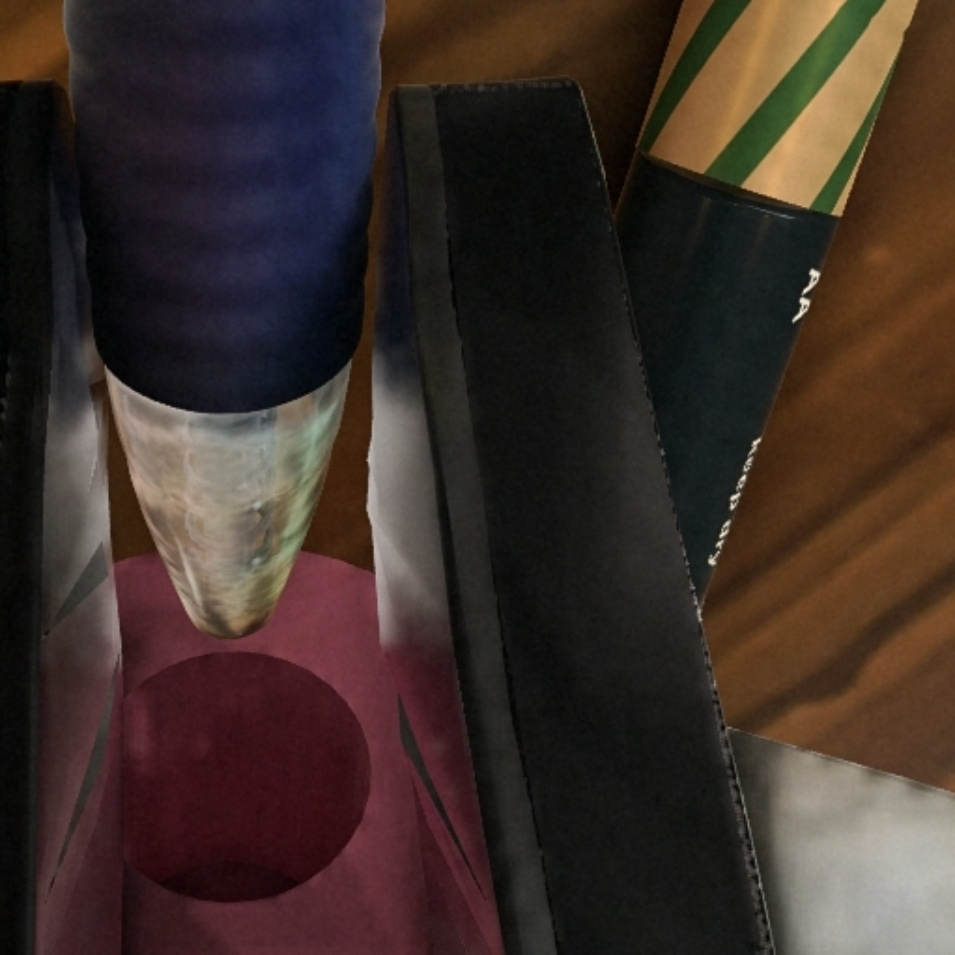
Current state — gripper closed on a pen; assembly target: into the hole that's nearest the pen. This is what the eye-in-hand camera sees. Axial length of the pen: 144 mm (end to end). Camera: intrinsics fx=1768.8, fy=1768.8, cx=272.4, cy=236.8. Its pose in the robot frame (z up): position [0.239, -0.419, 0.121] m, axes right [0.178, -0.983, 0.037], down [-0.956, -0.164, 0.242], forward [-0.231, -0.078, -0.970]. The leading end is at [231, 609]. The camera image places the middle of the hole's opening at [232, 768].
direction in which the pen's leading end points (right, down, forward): [-0.01, 0.75, 0.66]
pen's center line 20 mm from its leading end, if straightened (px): [238, 270]
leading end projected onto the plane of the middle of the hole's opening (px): [230, 645]

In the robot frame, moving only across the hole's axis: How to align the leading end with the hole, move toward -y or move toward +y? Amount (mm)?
0.5 mm -y

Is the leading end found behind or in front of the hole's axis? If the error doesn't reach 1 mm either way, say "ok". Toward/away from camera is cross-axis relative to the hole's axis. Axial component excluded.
behind

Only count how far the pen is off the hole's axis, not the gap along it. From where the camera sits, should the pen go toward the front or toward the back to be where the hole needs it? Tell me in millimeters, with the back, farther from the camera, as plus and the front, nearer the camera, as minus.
-6.9 mm

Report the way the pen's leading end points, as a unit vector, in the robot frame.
[-0.87, -0.17, -0.46]

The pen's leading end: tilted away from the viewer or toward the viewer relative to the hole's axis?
away

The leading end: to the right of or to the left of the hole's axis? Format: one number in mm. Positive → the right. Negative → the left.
-0.2

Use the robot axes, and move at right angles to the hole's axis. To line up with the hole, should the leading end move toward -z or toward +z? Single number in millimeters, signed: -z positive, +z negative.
-6.4

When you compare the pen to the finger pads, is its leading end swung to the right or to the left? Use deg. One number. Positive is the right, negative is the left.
-2

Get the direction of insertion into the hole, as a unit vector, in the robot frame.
[-0.91, -0.15, -0.39]

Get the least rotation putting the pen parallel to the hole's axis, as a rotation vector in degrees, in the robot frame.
[0, 4, -1]
